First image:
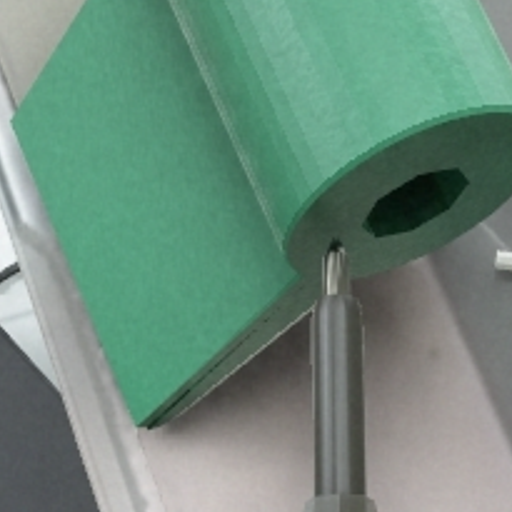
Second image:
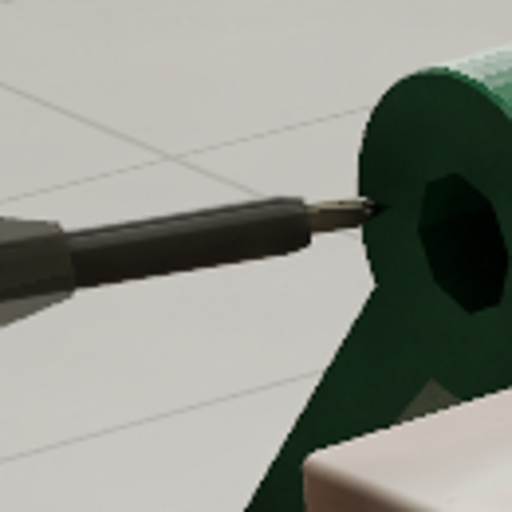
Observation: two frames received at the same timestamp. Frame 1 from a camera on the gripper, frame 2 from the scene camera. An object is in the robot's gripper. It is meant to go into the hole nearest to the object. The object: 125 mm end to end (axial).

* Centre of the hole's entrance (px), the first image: (415, 204)
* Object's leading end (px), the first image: (335, 233)
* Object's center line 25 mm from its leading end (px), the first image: (339, 454)
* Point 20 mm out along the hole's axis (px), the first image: (490, 361)
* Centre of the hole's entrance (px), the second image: (463, 243)
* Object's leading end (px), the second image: (390, 206)
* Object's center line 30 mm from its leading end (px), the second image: (64, 260)
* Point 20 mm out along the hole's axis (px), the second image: (280, 301)
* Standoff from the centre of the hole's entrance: 0.4 mm
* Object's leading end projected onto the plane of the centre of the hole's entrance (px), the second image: (394, 205)
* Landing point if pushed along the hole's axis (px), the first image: (334, 230)
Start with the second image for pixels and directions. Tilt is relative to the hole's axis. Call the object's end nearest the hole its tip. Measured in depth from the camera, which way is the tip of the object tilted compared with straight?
Toward the camera
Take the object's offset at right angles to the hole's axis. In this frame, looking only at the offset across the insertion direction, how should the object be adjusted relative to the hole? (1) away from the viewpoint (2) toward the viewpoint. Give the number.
2
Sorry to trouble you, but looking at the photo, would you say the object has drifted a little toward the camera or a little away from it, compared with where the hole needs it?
away
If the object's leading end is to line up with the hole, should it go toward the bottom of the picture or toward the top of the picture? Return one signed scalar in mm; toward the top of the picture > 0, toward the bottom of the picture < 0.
-5.1
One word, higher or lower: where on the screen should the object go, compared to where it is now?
lower
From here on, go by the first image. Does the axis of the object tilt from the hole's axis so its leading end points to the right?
Yes
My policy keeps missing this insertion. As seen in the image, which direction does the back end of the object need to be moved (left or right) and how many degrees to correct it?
Right, 22 degrees
